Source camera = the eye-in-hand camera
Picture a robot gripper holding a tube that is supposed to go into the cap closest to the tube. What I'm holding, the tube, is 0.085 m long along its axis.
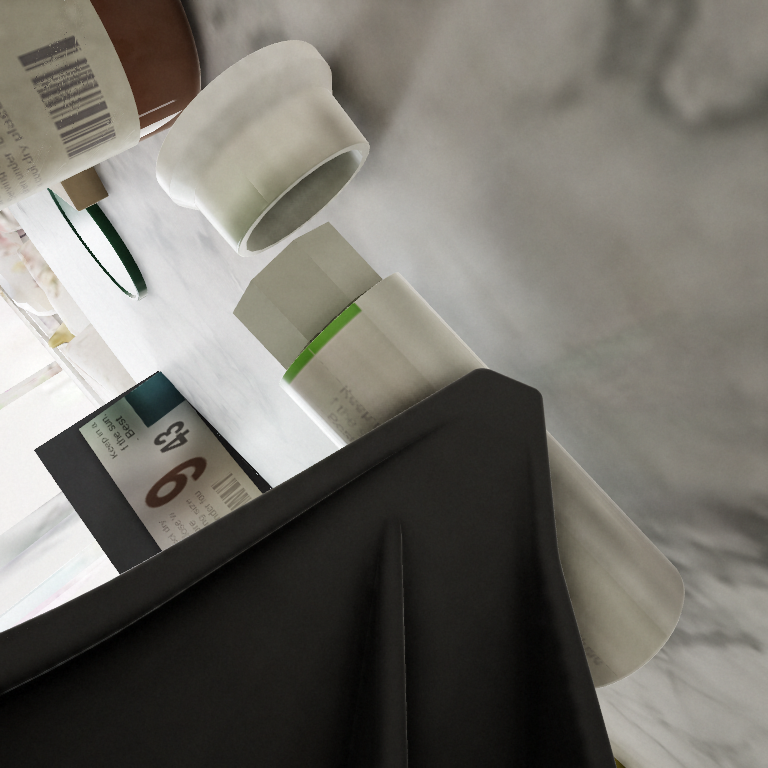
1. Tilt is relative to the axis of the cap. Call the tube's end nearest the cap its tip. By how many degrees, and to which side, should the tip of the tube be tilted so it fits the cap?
4° to the right

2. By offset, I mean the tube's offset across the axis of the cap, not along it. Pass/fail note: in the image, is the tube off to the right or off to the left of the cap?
Off to the left

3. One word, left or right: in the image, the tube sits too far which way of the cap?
left

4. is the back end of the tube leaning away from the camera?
no

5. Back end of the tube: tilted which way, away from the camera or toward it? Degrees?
Toward the camera, 5°

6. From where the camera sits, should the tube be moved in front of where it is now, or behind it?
in front

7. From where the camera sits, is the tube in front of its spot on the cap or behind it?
behind
